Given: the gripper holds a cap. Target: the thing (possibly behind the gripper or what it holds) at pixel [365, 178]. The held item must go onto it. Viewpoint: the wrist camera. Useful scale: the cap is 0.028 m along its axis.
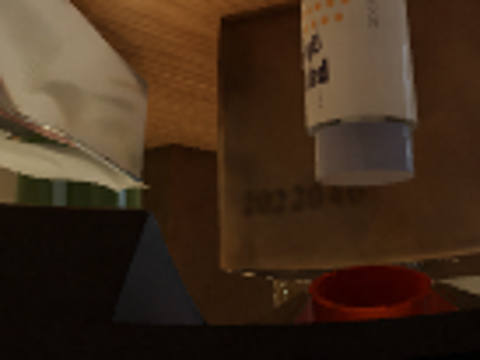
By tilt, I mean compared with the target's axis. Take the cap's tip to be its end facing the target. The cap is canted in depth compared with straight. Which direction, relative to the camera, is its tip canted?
Toward the camera
